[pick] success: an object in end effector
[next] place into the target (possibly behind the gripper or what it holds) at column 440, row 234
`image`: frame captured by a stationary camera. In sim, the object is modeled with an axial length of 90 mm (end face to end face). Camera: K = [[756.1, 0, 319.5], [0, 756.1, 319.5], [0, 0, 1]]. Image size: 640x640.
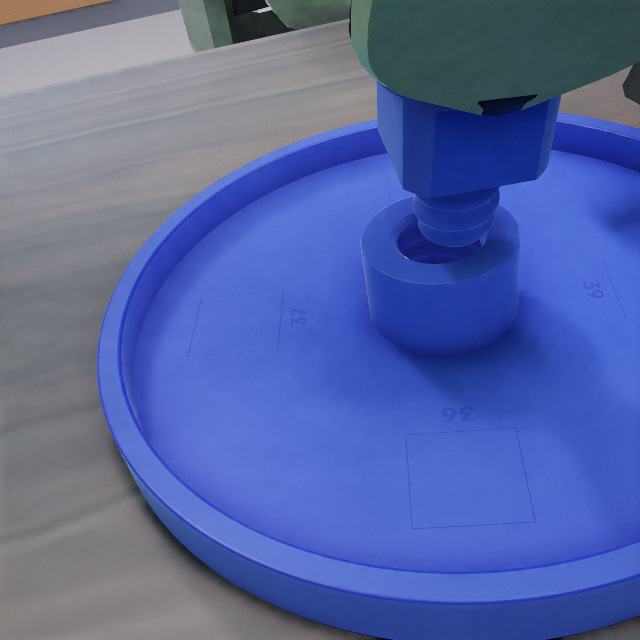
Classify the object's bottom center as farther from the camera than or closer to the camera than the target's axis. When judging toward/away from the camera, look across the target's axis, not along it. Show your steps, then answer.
Bottom at (451, 228), target at (440, 234)
Gap along the axis ≈ 3.8 mm
Pushed straight in, it lands at (452, 239)
Its miss has a component of 6.4 px closer to the camera
Scale that way ≈ 2.15 px/mm
Offset = 6.4 / 2.15 = 3.0 mm
So: closer

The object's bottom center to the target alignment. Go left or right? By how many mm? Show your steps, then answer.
Bottom at (451, 228), target at (440, 234)
Gap along the axis ≈ 3.8 mm
Pushed straight in, it lands at (452, 239)
Its miss has a component of 12.0 px right
Scale that way ≈ 3.71 px/mm
Offset = 12.0 / 3.71 = 3.2 mm
So: 3.2 mm left

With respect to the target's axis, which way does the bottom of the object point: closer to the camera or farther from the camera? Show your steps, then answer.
If it were straight, the object would be seen about 55° from end-on
It's seen about 49° from end-on
Its back end leans 55 - 49 = 6° closer to the camera, so its bottom points farther from the camera
So: farther

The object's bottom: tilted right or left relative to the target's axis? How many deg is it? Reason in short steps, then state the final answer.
Bottom at (451, 228)
30 mm back along its center line: (459, 132)
If it were straight, that would be at (447, 126)
The difference has a component of 11.4 px right
At about 4.22 px/mm, that's 11.4 / 4.22 = 2.7 mm
Its back end leans asin(2.7 / 30) = 5° that way, so its bottom points left
So: 5 degrees left
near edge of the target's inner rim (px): (441, 263)
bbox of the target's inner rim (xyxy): [393, 207, 487, 263]
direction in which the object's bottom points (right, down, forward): [0.07, 0.68, 0.73]
